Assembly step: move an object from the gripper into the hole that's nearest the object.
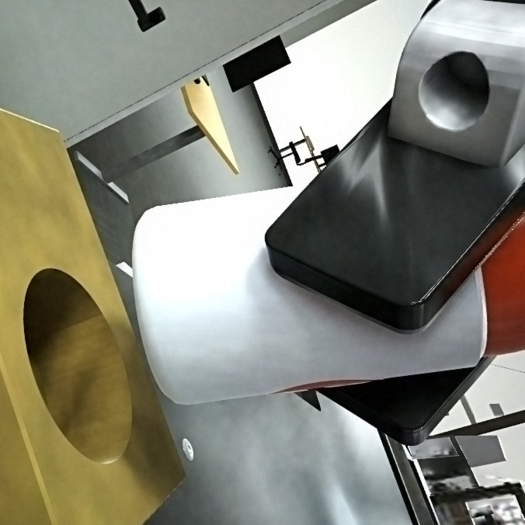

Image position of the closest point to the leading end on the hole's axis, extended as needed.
[159, 335]

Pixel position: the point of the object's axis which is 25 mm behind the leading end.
[308, 285]

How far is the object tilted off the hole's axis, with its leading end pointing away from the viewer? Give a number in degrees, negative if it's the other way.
-4

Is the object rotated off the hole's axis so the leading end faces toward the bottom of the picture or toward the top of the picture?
Up

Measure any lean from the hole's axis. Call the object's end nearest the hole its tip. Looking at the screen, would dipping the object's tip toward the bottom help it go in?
Yes

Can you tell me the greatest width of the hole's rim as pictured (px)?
205 px

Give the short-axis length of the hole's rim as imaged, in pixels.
89 px

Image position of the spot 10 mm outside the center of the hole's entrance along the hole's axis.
[131, 344]

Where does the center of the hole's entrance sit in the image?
[82, 361]

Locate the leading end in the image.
[158, 306]

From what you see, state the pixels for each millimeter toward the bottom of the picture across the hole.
5.6

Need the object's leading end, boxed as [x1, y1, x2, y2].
[127, 212, 182, 403]

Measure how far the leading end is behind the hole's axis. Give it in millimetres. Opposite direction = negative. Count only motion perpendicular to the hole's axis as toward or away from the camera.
5.2

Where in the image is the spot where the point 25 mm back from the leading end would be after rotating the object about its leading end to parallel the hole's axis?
[298, 254]

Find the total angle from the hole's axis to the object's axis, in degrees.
13 degrees

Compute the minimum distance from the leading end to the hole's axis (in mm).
7.0 mm
